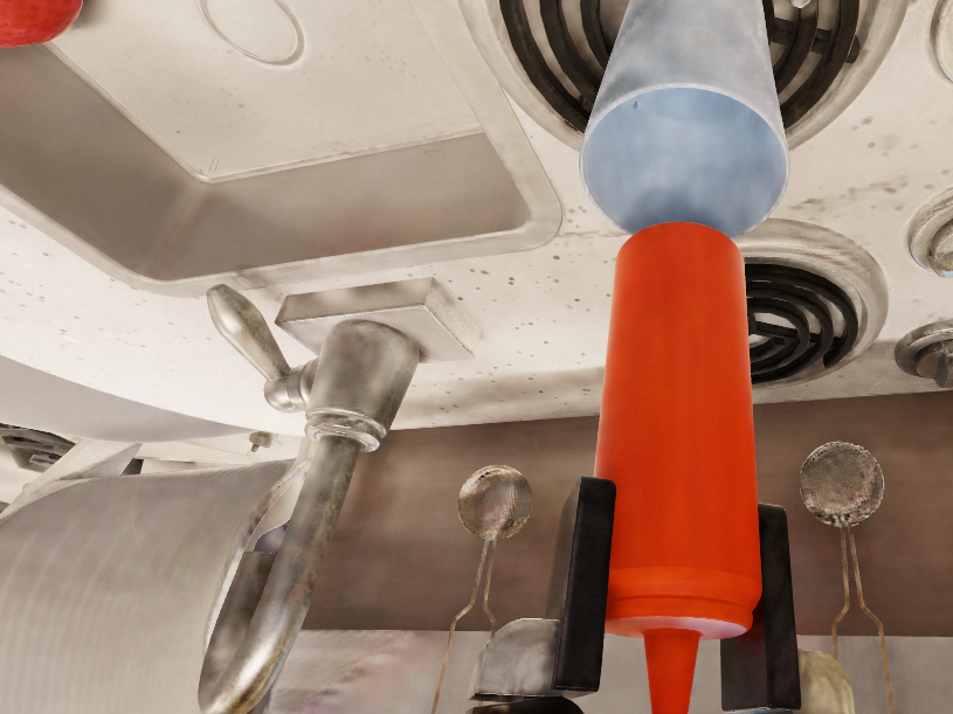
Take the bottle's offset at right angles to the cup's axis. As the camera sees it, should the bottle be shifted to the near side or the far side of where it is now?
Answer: the near side

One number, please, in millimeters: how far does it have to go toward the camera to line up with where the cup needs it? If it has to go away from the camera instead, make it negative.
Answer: +25 mm
